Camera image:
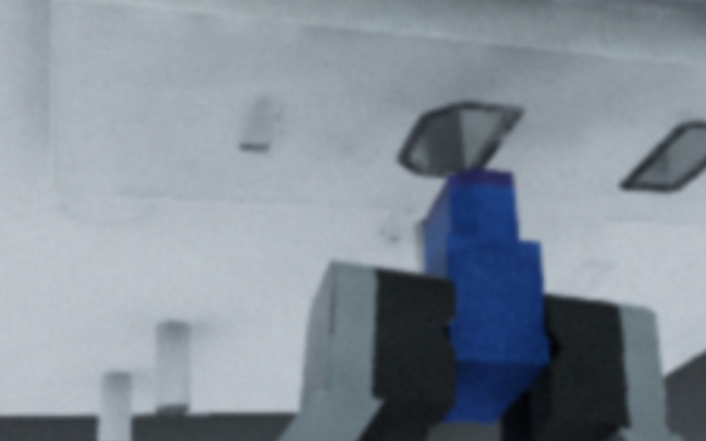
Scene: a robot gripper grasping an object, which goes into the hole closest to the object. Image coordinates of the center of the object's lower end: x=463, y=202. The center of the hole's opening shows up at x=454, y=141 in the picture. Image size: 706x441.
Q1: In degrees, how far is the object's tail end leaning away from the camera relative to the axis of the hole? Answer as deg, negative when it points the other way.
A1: -6
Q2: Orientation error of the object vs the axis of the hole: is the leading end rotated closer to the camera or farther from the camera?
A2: farther
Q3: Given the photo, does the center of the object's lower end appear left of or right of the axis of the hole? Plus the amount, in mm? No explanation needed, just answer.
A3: right, 0.4 mm
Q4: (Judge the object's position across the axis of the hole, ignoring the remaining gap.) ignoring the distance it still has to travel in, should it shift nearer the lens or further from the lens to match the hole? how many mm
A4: further from the lens, 7.2 mm
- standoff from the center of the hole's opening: 12.9 mm
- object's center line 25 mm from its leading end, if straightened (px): x=481, y=382
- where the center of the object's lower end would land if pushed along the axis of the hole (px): x=455, y=117
